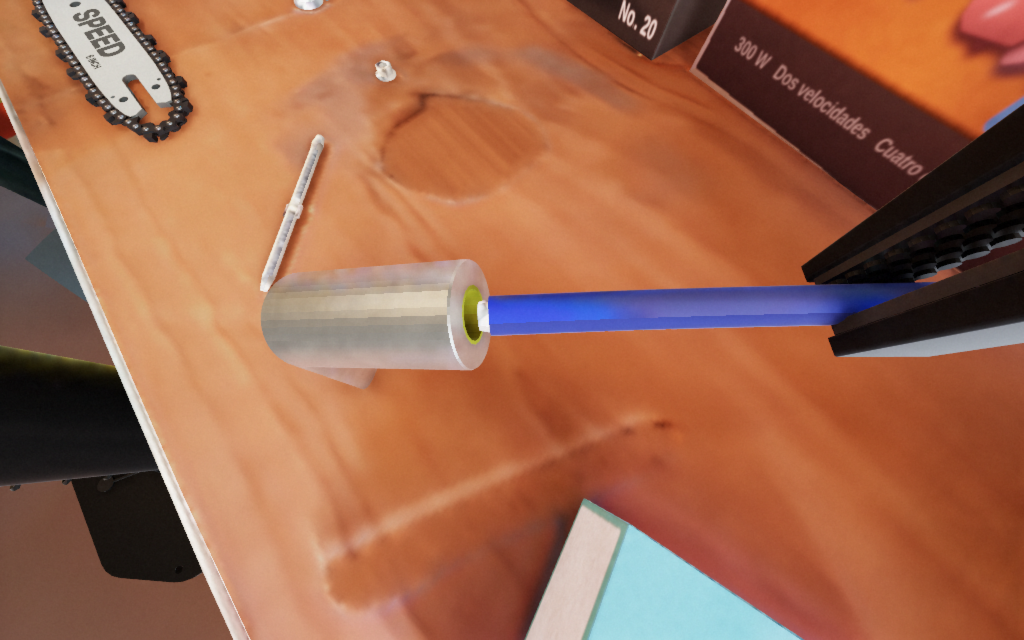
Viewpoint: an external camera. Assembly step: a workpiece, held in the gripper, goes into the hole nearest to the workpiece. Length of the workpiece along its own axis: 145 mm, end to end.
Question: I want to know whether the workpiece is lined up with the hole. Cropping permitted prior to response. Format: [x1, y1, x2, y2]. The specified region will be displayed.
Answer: [430, 210, 630, 410]
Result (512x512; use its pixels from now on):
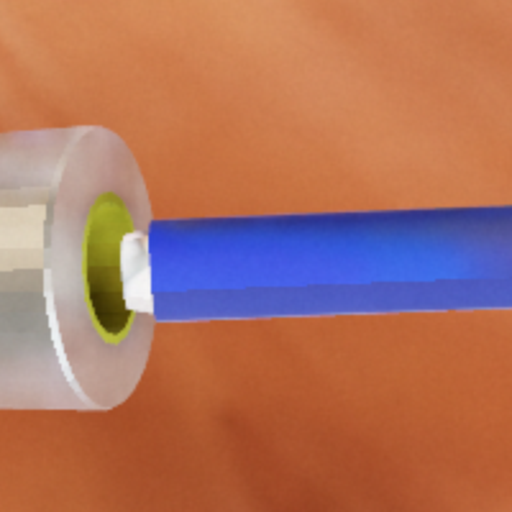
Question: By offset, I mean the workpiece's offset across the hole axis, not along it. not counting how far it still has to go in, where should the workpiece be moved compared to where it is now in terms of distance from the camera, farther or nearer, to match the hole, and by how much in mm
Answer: farther, 5 mm
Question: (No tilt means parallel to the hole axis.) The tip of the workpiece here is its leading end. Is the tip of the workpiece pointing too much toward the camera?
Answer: Yes
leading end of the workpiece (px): [125, 272]
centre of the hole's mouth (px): [113, 267]
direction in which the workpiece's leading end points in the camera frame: [-1.00, 0.03, 0.02]
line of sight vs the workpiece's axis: 83°
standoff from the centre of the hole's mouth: 3 mm
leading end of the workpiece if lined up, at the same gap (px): [145, 267]
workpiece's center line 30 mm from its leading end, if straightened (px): [470, 262]
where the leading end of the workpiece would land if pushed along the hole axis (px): [91, 272]
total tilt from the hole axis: 14°
